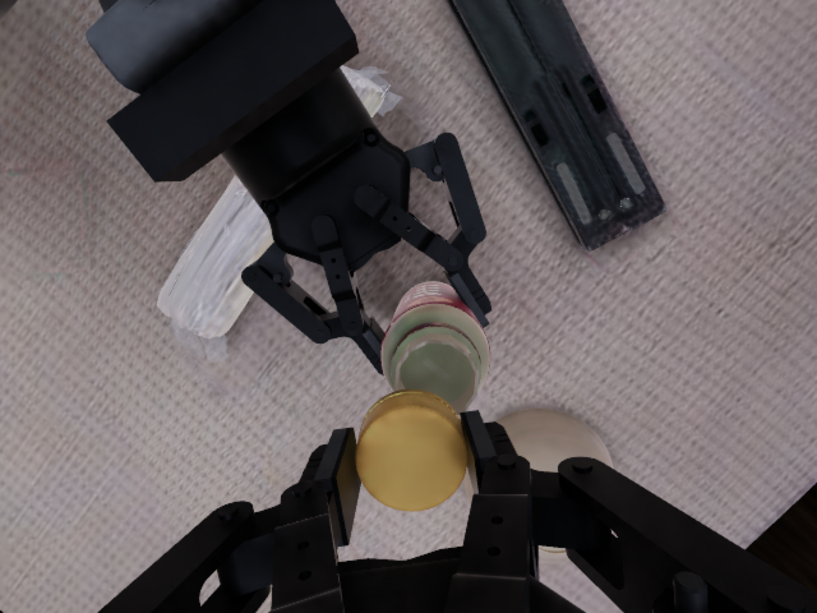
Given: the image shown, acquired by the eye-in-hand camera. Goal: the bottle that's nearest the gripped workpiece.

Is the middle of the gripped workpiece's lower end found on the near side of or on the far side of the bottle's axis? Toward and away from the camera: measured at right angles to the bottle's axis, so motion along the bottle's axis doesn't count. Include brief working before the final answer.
Leading end at x=411, y=439, bottle at x=436, y=381
Gap along the axis ≈ 11.3 mm
Pushed straight on, it lands at x=412, y=426
Its miss has a component of 46.0 px to the far side
Scale that way ≈ 2.38 px/mm
Offset = 46.0 / 2.38 = 19.3 mm
Answer: far side

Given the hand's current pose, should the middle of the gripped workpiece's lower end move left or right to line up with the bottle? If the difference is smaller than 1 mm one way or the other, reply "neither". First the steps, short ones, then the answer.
Leading end at x=411, y=439, bottle at x=436, y=381
Gap along the axis ≈ 11.3 mm
Pushed straight on, it lands at x=412, y=426
Its miss has a component of 23.5 px left
Scale that way ≈ 2.49 px/mm
Offset = 23.5 / 2.49 = 9.4 mm
Answer: right

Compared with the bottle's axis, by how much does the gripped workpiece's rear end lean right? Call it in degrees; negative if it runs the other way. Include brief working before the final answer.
Leading end at x=411, y=439
10 mm back along its center line: x=411, y=450
If it were straight, that would be at x=410, y=451
The difference has a component of 1.0 px right
At about 2.78 px/mm, that's 1.0 / 2.78 = 0.4 mm
Its rear end leans asin(0.4 / 10) = 2° that way, so its leading end points left
Answer: 2
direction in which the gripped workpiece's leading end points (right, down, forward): [0.01, -0.14, 0.99]
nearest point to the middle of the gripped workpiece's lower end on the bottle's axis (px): x=437, y=390
